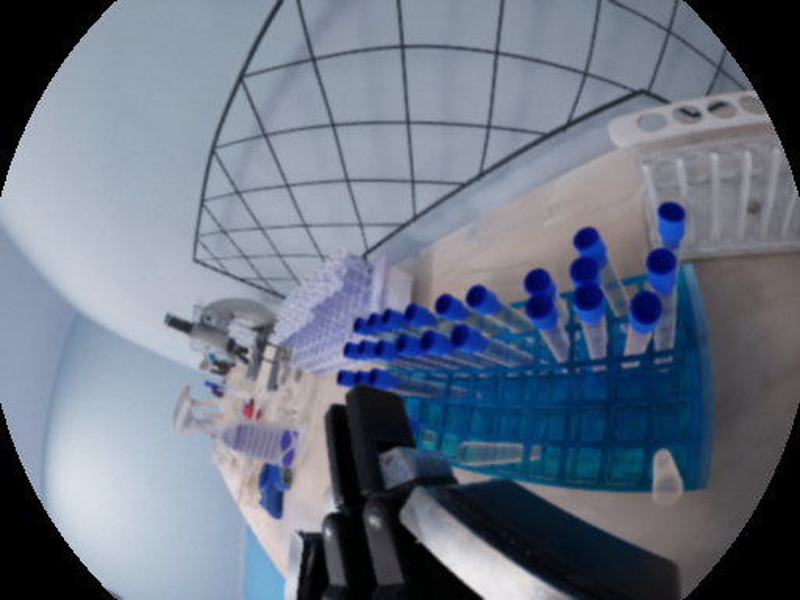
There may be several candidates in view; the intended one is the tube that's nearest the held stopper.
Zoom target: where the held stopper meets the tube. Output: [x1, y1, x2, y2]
[360, 340, 520, 500]
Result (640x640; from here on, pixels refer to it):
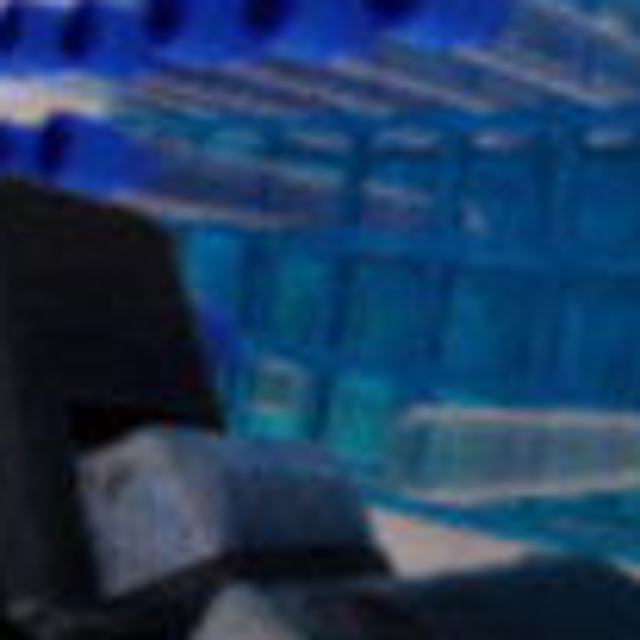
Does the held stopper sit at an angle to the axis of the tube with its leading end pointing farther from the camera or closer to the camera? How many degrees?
Can't tell exactly from this view: somewhere between 16 degrees closer and 14 degrees farther. A closer look or another angle would help.
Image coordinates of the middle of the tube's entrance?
x=418, y=454
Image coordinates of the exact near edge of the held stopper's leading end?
x=234, y=354
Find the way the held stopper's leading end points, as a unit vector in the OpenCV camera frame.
[0.78, 0.53, 0.35]
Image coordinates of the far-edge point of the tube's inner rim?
x=385, y=452
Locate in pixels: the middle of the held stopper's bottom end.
x=203, y=354
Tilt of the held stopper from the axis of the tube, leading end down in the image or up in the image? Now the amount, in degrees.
Can't tell exactly from this view: probably between 7 degrees down and 37 degrees down. A closer look or another angle would help.
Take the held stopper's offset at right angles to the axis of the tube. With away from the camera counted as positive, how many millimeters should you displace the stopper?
-2.5 mm
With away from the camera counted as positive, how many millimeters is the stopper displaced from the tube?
2.5 mm
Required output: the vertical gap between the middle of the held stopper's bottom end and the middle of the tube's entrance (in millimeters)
34.7 mm
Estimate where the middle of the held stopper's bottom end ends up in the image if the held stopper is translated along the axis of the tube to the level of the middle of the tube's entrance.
x=409, y=378
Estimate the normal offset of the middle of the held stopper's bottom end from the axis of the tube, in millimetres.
9.7 mm
